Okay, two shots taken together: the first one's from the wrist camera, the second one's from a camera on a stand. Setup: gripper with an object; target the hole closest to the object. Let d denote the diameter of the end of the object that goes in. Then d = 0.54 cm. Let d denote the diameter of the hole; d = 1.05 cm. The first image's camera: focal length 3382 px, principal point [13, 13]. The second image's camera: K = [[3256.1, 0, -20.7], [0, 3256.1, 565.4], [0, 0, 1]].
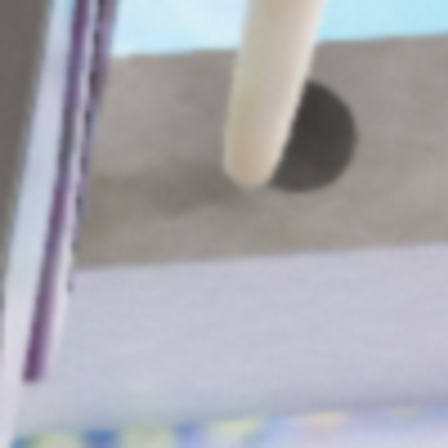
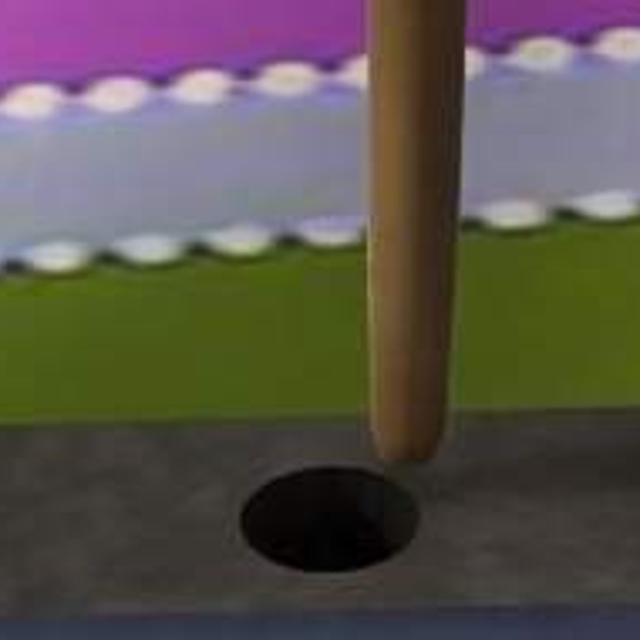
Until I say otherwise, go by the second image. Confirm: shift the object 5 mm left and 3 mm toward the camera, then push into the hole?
Not yet. Tilt the object's back end 2° left and 6° toward the camera, pivoting on its leading end. Then make that move, and push it straight in.
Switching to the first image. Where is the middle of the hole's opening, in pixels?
[296, 135]
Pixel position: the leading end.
[248, 169]
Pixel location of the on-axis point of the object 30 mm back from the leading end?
[267, 68]
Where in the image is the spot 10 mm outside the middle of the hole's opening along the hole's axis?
[306, 91]
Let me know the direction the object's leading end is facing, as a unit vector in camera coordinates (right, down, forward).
[0.02, 0.30, 0.95]
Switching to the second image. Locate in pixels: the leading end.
[408, 462]
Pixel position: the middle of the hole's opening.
[329, 518]
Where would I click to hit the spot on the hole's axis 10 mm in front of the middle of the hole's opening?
[325, 376]
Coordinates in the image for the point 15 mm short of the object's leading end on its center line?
[415, 231]
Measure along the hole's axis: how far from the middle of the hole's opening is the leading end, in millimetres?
2 mm
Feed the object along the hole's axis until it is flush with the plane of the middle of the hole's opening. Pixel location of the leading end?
[408, 482]
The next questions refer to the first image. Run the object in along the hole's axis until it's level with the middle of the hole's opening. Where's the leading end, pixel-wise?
[246, 175]
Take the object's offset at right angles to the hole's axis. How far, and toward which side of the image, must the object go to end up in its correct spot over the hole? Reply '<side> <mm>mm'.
right 3mm
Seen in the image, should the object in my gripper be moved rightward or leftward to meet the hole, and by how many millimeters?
Rightward, 3 mm
